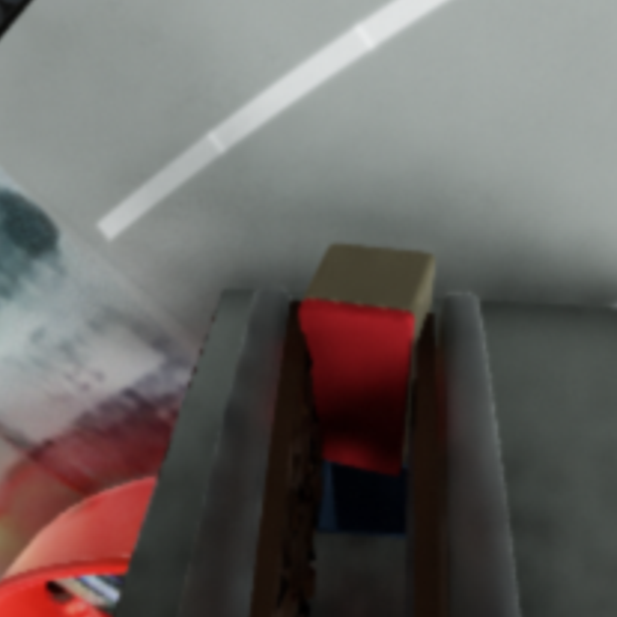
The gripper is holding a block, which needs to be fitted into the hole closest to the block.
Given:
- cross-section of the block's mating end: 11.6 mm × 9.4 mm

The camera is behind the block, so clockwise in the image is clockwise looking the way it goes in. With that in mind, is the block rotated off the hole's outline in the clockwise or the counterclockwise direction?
It's rotated off in the clockwise direction.
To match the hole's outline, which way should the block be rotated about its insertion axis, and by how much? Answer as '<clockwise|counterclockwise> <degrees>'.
counterclockwise 12
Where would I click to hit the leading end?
(369, 441)
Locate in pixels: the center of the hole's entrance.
(370, 498)
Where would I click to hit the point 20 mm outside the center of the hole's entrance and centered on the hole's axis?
(366, 407)
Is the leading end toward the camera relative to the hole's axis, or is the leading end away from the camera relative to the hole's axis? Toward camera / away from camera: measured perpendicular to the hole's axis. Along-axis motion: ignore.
away
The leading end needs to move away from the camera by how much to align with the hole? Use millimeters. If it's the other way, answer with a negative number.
-3.4
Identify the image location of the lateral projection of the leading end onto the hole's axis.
(368, 460)
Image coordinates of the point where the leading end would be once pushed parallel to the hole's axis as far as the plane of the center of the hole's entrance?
(371, 479)
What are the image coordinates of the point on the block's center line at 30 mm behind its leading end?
(364, 299)
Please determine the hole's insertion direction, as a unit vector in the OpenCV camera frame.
[0.01, 0.73, 0.69]
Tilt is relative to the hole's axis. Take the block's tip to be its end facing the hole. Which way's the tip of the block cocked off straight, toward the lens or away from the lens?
Away
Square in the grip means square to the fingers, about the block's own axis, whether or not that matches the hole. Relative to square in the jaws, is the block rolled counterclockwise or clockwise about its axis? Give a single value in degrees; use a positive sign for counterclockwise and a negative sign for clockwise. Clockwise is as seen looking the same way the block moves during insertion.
-15
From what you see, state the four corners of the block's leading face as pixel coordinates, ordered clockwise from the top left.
(342, 403), (417, 422), (399, 480), (320, 459)
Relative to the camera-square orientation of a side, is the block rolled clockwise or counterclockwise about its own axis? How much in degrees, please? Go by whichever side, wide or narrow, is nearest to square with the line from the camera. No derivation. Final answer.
clockwise, 19°
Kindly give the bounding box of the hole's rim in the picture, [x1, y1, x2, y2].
[318, 463, 420, 535]
